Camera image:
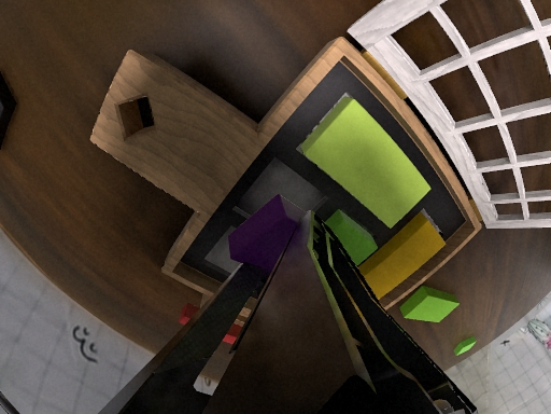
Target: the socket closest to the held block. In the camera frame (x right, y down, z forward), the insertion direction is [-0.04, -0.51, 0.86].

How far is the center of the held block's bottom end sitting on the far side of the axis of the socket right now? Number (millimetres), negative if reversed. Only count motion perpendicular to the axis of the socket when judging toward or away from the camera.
+4.1

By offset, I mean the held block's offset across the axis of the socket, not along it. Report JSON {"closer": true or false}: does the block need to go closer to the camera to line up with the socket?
{"closer": true}

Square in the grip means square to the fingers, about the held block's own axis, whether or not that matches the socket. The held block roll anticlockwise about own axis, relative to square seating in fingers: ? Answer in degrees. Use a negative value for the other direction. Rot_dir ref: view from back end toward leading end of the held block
0

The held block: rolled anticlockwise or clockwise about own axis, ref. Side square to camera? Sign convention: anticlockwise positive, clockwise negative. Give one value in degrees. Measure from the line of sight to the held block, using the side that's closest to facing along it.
+33

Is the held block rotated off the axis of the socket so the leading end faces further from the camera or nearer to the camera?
nearer

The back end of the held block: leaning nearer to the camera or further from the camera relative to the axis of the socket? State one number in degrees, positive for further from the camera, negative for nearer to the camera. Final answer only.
+16

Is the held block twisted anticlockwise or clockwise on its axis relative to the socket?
clockwise

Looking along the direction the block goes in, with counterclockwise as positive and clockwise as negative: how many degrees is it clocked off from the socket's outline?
-7°

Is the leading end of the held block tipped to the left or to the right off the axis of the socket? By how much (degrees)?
9 degrees left

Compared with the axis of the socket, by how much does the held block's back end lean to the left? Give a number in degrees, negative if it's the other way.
-9

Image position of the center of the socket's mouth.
(280, 203)

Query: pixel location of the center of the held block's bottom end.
(275, 228)

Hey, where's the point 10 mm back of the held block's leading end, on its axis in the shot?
(281, 249)

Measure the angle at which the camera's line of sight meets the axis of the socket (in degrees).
30

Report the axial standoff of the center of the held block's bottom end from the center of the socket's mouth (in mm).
12.0

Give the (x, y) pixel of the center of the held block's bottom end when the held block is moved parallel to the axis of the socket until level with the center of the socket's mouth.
(274, 212)

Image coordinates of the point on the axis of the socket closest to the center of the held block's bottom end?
(282, 219)
